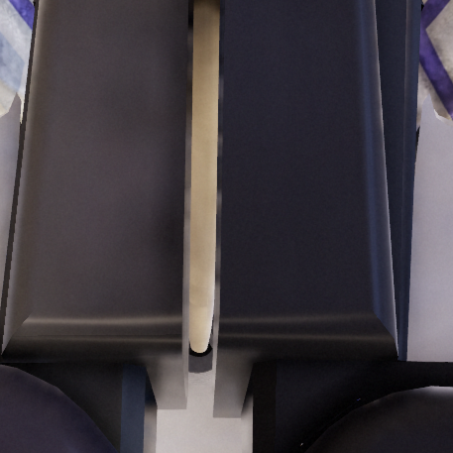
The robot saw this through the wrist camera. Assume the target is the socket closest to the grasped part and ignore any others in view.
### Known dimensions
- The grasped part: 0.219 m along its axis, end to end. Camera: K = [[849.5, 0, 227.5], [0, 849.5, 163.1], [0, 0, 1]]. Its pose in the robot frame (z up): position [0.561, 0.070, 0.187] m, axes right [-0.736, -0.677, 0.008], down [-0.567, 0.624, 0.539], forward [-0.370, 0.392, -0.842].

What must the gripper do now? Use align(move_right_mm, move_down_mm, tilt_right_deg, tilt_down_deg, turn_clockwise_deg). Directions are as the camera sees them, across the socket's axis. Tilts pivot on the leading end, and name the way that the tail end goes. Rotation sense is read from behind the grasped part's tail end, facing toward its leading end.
align(-0.3, -2.4, 0, -1, 0)
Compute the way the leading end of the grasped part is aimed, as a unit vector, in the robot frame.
[-0.53, 0.62, -0.58]
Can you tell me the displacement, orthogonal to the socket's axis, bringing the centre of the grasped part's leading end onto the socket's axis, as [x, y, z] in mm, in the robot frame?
[1.1, -0.8, -2.0]
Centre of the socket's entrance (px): [197, 341]
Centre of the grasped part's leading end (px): [199, 346]
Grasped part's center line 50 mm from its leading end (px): [200, 298]
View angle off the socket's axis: 11°
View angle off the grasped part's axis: 10°
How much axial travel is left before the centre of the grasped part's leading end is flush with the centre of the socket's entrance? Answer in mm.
Hard to tell when looking along the axis: roughly 0 to 9 mm. A side view would settle it.
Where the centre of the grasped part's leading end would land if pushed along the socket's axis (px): [198, 351]
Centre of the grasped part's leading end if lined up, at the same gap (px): [197, 336]
